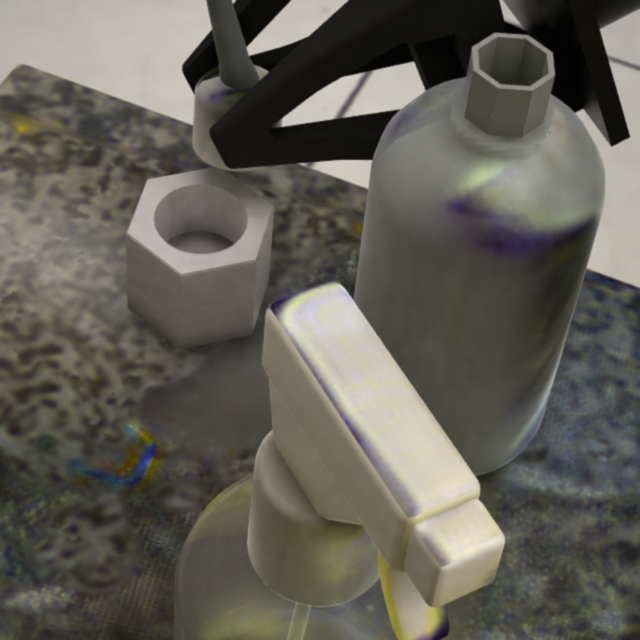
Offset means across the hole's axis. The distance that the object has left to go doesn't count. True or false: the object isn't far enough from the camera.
False
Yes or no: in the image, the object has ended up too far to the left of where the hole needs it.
No
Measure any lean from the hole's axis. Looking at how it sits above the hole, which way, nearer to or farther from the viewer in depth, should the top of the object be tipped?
Toward the viewer
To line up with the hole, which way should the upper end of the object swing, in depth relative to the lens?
Toward the lens
